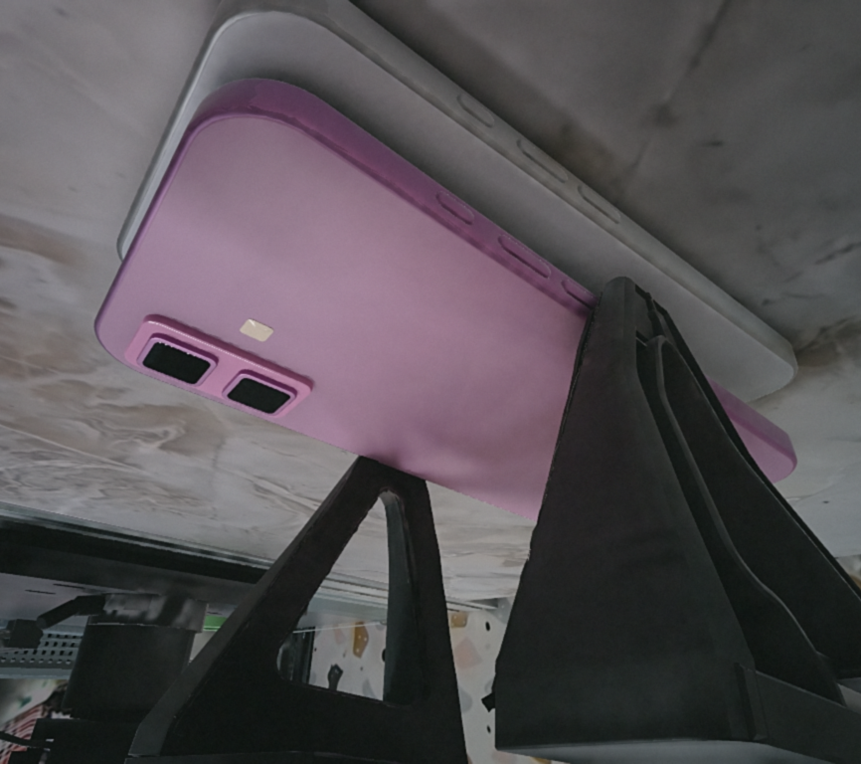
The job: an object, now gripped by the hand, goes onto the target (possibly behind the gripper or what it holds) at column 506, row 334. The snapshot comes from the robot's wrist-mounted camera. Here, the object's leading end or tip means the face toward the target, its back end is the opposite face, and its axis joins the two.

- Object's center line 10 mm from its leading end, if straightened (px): [493, 432]
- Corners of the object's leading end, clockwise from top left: [233, 31], [807, 445], [585, 520], [94, 322]
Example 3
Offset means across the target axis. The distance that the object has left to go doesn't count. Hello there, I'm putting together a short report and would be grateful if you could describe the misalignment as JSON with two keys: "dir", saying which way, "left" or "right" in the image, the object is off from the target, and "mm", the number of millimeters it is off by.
{"dir": "left", "mm": 3.4}
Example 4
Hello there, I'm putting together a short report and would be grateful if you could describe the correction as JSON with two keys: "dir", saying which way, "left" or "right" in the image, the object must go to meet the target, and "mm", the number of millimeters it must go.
{"dir": "right", "mm": 3.4}
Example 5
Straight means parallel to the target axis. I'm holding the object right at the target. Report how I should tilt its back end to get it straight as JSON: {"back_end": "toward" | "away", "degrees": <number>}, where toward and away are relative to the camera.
{"back_end": "away", "degrees": 6}
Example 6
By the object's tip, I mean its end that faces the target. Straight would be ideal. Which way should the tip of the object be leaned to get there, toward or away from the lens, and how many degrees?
Toward the lens, 6°
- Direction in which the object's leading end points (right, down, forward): [0.03, -0.82, 0.57]
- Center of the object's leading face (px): [492, 391]
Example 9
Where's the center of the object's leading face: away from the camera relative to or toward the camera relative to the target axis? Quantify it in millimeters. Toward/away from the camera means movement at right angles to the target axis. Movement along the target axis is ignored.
Away, 6.2 mm
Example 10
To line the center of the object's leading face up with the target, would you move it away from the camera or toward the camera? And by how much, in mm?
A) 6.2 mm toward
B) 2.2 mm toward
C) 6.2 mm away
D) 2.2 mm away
A
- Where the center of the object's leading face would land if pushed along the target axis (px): [492, 349]
